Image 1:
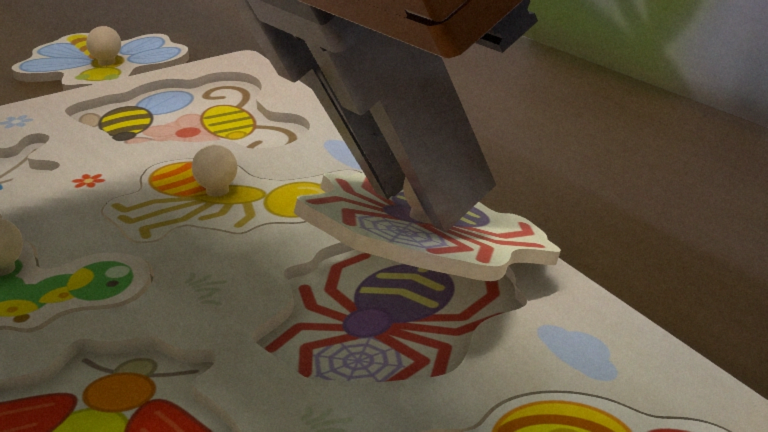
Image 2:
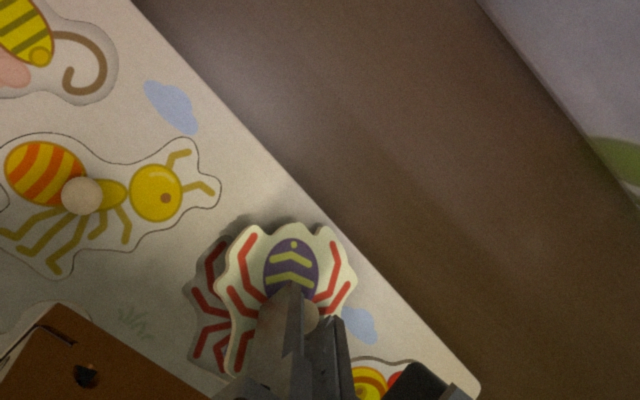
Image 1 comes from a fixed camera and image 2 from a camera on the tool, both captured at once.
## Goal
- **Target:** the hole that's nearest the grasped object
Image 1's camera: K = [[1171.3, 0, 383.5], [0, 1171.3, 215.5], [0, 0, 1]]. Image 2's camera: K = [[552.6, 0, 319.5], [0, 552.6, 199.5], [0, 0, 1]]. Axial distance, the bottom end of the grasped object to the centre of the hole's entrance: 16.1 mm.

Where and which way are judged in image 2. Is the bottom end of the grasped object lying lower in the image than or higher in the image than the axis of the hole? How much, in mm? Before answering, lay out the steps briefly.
Leading end at (288, 303), hole at (258, 307)
Gap along the axis ≈ 16.1 mm
Pushed straight in, it lands at (276, 289)
Its miss has a component of 16.2 px up in the image
Scale that way ≈ 2.4 px/mm
Offset = 16.2 / 2.4 = 6.8 mm
=> 6.8 mm higher

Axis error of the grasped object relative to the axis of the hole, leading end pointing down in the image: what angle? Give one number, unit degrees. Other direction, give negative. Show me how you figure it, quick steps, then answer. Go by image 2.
Leading end at (288, 303)
10 mm back along its center line: (302, 304)
If it were straight, that would be at (296, 313)
The difference has a component of 7.3 px up in the image
At about 2.67 px/mm, that's 7.3 / 2.67 = 2.7 mm
Its tail end leans asin(2.7 / 10) = 16° that way, so its leading end points down in the image
=> 16

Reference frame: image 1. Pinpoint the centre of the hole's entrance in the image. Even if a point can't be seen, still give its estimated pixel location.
(391, 302)

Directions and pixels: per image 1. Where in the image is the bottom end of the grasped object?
(427, 230)

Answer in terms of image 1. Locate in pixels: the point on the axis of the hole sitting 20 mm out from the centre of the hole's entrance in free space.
(387, 227)

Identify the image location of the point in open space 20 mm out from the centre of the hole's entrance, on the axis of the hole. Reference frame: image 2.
(271, 327)

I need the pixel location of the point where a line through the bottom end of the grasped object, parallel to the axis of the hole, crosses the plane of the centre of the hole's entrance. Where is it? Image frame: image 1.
(429, 290)

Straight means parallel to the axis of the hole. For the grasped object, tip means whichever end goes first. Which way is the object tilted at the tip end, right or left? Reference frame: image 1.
Left

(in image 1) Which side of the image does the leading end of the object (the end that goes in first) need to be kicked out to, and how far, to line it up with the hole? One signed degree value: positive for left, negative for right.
-17°

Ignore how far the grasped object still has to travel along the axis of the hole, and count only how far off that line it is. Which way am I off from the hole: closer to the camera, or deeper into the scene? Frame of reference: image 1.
Deeper into the scene.

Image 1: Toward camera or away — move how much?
5.0 mm toward the camera.
